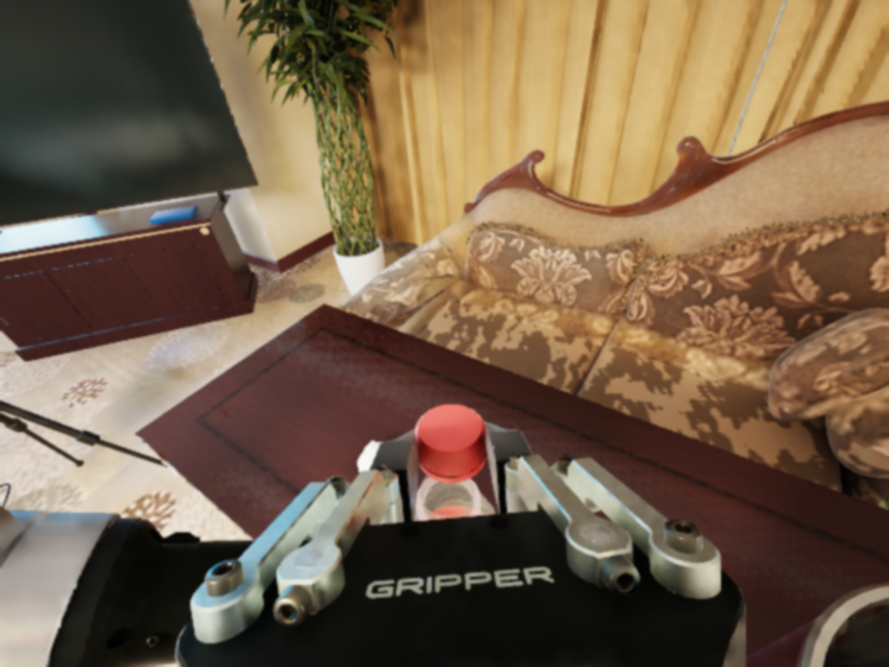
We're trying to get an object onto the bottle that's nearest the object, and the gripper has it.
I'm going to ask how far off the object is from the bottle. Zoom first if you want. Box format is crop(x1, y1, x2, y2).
crop(370, 370, 560, 560)
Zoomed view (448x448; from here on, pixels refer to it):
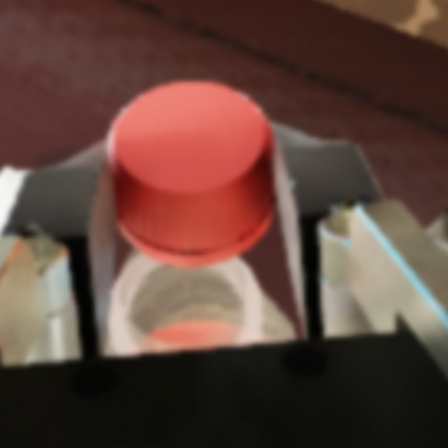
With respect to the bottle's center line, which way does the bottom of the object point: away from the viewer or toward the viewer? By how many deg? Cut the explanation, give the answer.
toward, 7°
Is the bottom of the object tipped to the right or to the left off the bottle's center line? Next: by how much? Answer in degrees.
left, 1°
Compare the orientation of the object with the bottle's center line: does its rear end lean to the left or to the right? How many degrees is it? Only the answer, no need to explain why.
right, 1°
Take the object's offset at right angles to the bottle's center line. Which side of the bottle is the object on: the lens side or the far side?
the far side
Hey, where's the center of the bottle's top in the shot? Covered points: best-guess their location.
(185, 308)
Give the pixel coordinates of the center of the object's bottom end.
(194, 198)
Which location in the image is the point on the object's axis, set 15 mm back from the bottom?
(189, 142)
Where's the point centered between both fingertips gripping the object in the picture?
(190, 144)
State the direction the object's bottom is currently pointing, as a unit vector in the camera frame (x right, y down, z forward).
[0.06, 0.85, 0.52]
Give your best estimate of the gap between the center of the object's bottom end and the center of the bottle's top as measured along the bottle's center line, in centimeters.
3.07 cm
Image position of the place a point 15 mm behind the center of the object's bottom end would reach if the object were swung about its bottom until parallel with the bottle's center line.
(189, 150)
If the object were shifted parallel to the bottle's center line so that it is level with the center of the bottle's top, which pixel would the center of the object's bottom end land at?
(202, 281)
